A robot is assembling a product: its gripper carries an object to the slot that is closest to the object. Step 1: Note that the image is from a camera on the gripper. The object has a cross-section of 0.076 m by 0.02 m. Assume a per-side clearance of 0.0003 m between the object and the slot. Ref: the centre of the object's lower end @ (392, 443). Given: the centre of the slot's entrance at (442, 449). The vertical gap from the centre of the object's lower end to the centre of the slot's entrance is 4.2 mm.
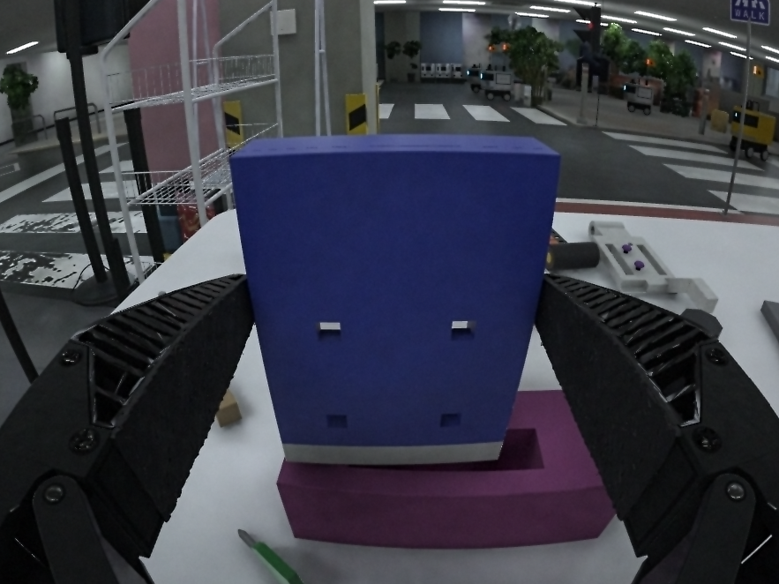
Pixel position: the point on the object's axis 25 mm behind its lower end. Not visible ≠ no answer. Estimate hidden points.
(393, 397)

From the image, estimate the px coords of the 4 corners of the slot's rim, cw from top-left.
(344, 425), (535, 428), (544, 468), (336, 466)

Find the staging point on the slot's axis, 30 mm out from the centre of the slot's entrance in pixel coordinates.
(449, 394)

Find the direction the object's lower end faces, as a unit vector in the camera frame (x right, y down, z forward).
[0.03, 0.90, 0.44]

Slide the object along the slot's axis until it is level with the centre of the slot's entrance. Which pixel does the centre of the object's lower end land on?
(392, 450)

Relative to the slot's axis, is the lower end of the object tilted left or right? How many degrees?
0 degrees

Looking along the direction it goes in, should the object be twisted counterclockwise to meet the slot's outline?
No.

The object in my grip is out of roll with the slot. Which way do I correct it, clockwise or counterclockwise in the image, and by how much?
Clockwise, by 4°.
